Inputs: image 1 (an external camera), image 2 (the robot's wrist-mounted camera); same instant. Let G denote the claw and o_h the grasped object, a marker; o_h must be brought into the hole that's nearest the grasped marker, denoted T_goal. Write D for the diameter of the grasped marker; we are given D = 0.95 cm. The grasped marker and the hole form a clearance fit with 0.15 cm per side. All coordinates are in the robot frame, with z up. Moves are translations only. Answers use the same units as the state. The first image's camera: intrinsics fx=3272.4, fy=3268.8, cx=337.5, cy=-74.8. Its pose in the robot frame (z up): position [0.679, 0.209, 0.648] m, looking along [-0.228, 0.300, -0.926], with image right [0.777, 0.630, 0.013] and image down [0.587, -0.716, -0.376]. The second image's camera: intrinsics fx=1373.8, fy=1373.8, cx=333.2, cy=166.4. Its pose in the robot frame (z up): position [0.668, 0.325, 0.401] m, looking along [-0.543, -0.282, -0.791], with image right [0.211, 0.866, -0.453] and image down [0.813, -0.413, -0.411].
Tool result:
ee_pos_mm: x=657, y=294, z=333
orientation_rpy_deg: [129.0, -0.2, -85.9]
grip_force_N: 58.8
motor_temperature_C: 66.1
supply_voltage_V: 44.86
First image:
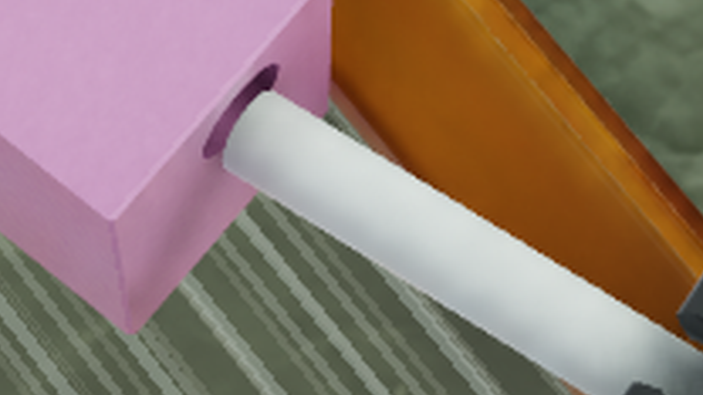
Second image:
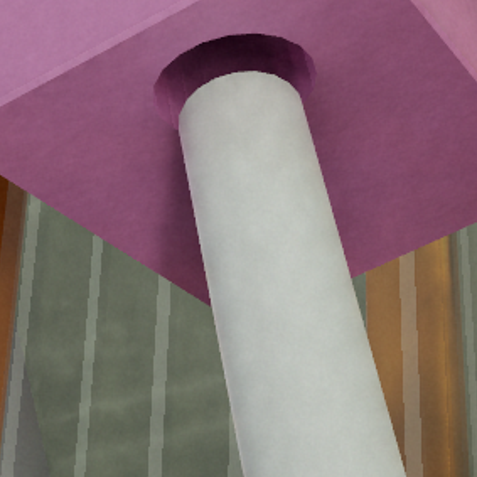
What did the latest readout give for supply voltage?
44.86 V
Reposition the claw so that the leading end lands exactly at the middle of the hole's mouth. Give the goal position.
x=655, y=295, z=334
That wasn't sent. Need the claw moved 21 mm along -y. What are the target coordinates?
x=657, y=273, z=333
